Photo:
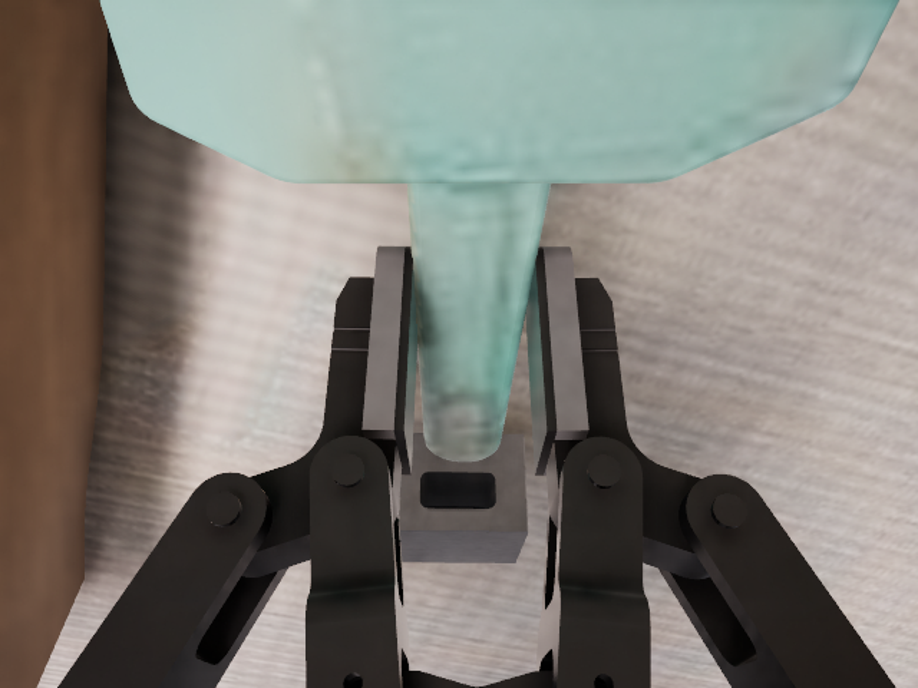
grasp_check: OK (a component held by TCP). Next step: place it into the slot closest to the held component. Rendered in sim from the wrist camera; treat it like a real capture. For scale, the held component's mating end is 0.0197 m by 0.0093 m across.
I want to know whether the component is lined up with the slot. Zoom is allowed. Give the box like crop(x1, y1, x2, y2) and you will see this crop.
crop(260, 180, 670, 590)
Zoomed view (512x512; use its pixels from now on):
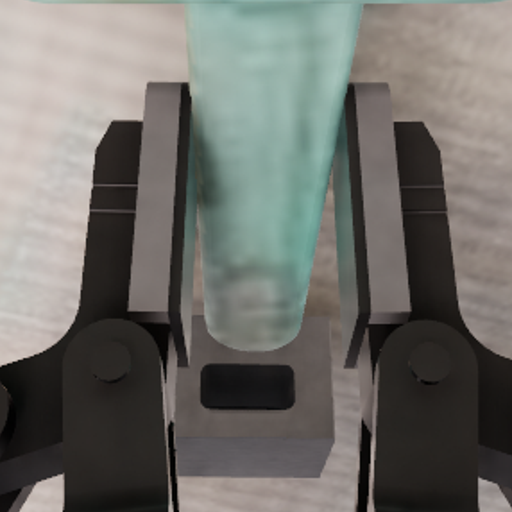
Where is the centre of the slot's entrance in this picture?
(247, 386)
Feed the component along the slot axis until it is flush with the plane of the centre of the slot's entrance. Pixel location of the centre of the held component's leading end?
(247, 386)
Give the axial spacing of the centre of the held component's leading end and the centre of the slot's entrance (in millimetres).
30.7
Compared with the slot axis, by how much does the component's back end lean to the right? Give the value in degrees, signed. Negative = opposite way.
-2
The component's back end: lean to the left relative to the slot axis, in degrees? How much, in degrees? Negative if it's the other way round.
2
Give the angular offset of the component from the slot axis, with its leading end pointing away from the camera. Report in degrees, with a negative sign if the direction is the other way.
-14
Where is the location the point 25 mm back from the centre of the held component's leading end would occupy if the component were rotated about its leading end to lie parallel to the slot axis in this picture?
(259, 281)
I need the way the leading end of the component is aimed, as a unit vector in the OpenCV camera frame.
[-0.03, 0.68, 0.73]
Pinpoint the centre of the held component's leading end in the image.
(253, 335)
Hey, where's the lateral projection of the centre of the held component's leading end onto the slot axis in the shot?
(253, 335)
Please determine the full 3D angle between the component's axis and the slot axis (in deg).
14
